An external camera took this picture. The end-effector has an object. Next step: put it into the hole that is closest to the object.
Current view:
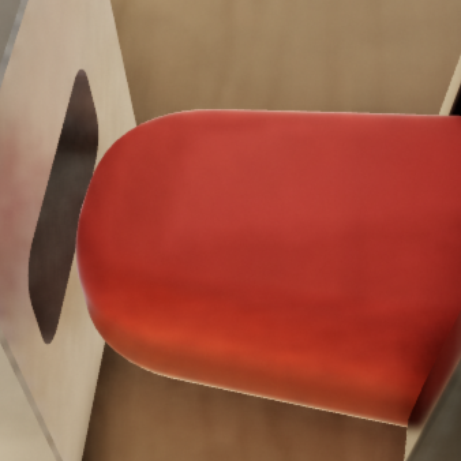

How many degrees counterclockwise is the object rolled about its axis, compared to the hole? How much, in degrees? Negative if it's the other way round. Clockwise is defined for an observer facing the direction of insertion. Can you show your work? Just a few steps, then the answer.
Across its leading end, its midline runs from (71, 288) to (108, 166)
Matched to the hole, that would run from (70, 288) to (108, 166)
So it's rolled about 1° counterclockwise
Final answer: 1
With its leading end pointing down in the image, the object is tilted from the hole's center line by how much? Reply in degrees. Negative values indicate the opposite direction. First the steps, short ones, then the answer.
Leading end at (90, 225)
30 mm back along its center line: (311, 249)
If it were straight, that would be at (312, 236)
The difference has a component of 12.3 px down in the image
At about 7.68 px/mm, that's 12.3 / 7.68 = 1.6 mm
Its back end leans asin(1.6 / 30) = 3° that way, so its leading end points up in the image
Final answer: -3
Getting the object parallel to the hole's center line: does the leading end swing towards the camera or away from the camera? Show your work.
If it were straight, the object would be seen about 76° from end-on
It's seen about 73° from end-on
Its back end leans 76 - 73 = 3° towards the camera, so its leading end points away from the camera
Final answer: towards
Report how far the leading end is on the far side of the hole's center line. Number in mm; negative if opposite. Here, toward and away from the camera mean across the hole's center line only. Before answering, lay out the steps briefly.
Leading end at (90, 225), hole at (66, 200)
Gap along the axis ≈ 3.5 mm
Pushed straight in, it lands at (66, 223)
Its miss has a component of 1.0 px away from the camera
Scale that way ≈ 1.91 px/mm
Offset = 1.0 / 1.91 = 0.5 mm
Final answer: 0.5
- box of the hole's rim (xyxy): [28, 70, 98, 343]
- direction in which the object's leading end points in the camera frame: [-0.94, -0.09, 0.34]
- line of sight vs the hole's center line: 74°
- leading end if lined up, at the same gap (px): (90, 201)
